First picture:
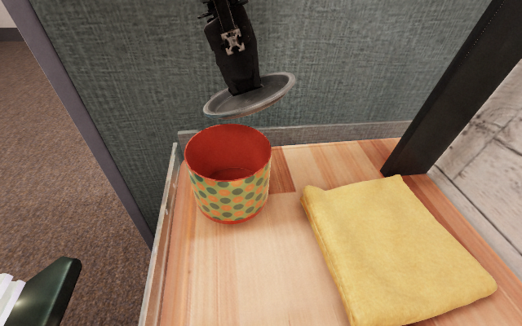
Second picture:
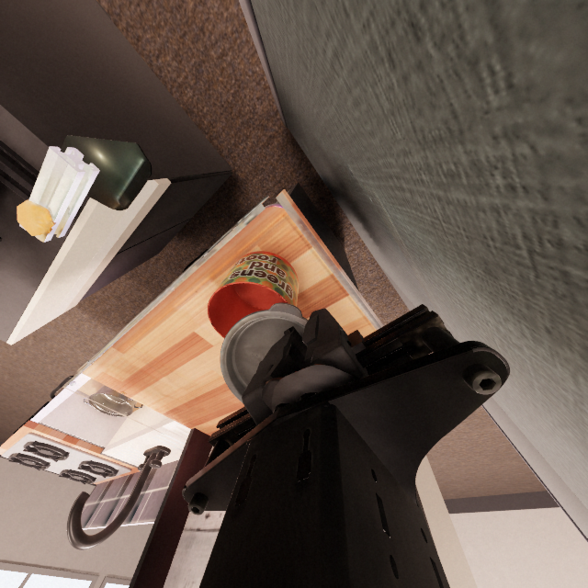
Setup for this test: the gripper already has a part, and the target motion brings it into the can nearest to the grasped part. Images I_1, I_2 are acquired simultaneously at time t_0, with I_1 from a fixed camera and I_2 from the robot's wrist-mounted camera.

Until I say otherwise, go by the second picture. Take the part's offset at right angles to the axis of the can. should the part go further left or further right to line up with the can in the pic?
further left

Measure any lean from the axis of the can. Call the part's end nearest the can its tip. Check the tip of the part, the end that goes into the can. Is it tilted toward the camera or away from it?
Away from it

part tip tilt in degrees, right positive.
7.3
